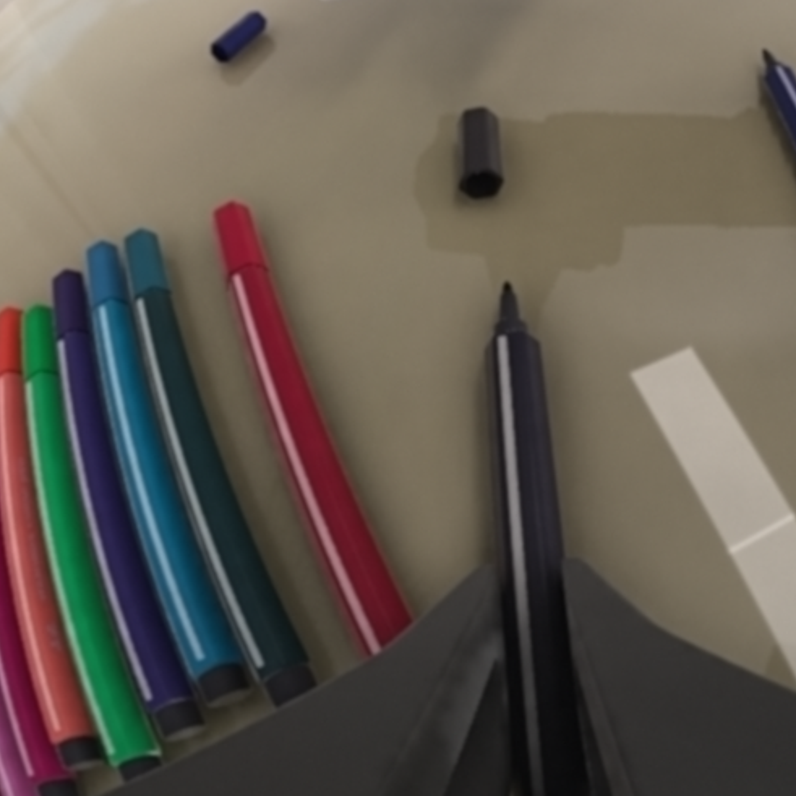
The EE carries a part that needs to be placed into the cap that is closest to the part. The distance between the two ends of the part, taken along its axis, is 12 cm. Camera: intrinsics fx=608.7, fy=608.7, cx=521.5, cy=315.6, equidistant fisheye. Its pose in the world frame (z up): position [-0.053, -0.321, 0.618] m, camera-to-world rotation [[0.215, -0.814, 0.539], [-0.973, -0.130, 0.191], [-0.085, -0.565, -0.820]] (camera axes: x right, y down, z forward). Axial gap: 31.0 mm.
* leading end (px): (506, 281)
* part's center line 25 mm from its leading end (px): (514, 377)
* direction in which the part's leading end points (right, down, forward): [-0.08, -0.75, 0.66]
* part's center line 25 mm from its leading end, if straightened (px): (515, 385)
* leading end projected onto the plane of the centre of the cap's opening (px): (498, 181)
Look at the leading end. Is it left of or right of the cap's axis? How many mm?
4.2 mm right
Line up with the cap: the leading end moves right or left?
left
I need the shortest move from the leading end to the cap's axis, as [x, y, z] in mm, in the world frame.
[-1.3, 4.0, -0.2]
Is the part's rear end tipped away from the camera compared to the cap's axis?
no
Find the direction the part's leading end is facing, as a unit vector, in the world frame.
[0.95, 0.30, -0.11]
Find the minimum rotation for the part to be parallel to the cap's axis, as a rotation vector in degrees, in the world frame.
[2, -6, 0]
